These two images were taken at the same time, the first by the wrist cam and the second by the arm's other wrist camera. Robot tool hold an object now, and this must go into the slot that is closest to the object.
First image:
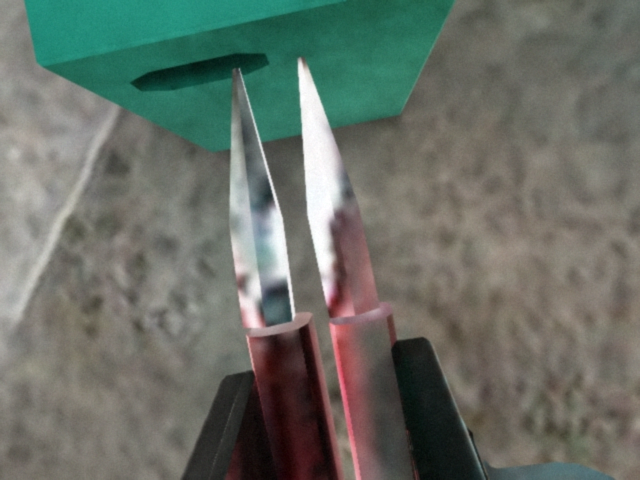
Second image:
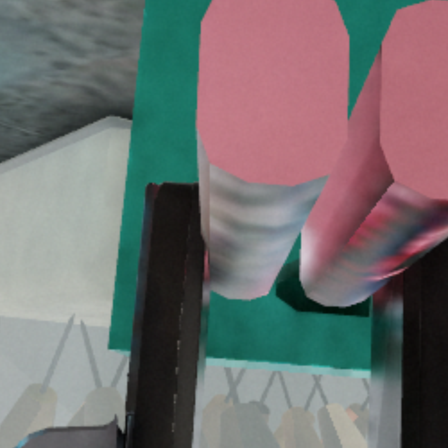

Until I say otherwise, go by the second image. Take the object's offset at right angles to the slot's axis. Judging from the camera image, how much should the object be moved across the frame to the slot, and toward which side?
11 mm toward the right
